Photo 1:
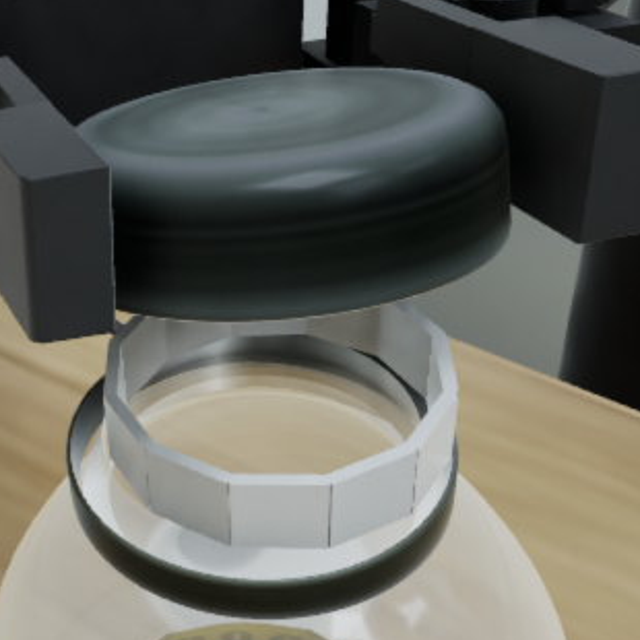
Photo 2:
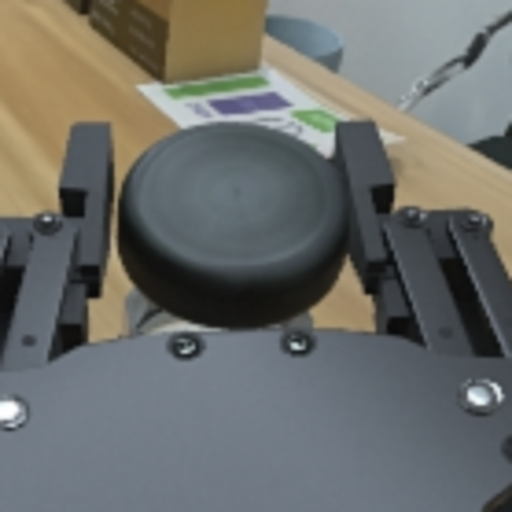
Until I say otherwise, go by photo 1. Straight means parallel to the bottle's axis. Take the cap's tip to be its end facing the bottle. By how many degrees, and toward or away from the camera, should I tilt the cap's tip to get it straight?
17 degrees, away from the camera.

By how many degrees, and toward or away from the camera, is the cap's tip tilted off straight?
17 degrees, toward the camera.

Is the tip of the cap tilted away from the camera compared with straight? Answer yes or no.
no

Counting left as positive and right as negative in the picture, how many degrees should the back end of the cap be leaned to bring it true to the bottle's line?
-4°

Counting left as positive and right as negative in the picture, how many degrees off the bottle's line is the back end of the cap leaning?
4°
